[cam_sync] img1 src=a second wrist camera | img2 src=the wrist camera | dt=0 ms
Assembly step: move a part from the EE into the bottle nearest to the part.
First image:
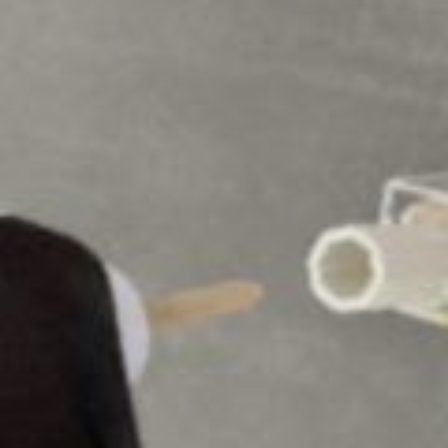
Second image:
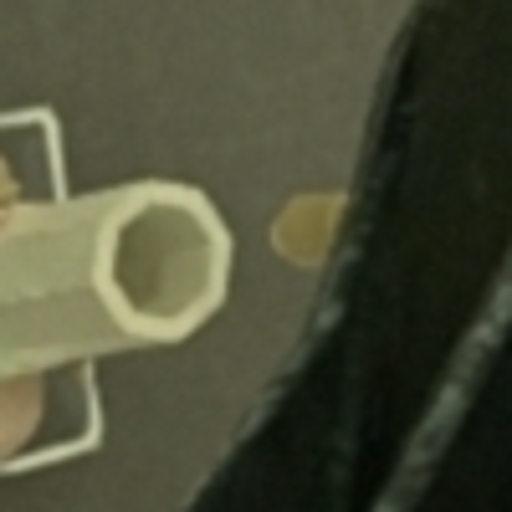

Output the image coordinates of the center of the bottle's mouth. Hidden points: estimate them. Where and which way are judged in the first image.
(345, 269)
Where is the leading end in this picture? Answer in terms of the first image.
(254, 291)
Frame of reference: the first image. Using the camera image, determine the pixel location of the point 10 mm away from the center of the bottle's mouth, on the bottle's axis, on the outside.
(299, 272)
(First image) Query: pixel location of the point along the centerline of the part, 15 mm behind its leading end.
(171, 310)
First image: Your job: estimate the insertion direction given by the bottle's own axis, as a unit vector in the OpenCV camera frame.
[0.79, -0.06, 0.61]
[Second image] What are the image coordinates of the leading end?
(284, 236)
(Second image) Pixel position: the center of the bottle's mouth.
(163, 260)
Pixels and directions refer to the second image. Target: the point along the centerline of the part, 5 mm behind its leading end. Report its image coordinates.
(319, 228)
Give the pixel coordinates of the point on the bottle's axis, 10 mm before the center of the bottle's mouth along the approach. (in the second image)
(241, 244)
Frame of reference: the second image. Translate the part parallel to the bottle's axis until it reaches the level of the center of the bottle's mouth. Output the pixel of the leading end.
(138, 266)
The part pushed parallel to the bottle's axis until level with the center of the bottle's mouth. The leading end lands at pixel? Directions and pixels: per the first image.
(342, 284)
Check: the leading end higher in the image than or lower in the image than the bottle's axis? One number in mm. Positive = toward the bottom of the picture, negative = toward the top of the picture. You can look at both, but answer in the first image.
1.9
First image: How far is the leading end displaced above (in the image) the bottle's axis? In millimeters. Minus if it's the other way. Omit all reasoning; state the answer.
-1.9
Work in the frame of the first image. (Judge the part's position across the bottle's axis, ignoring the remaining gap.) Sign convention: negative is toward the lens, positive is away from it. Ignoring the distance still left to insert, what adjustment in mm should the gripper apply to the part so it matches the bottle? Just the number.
-0.7
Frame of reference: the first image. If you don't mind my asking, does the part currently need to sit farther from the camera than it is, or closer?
closer
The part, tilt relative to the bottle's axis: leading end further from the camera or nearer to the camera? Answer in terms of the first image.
Nearer
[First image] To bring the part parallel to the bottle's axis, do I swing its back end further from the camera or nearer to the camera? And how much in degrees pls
3 degrees nearer
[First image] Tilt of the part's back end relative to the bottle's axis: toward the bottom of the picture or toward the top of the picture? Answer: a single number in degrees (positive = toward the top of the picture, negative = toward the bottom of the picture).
-6
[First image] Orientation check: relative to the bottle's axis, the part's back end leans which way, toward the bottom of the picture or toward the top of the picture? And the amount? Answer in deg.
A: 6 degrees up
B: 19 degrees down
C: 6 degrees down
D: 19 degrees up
C
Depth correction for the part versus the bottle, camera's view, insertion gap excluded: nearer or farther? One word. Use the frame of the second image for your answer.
farther
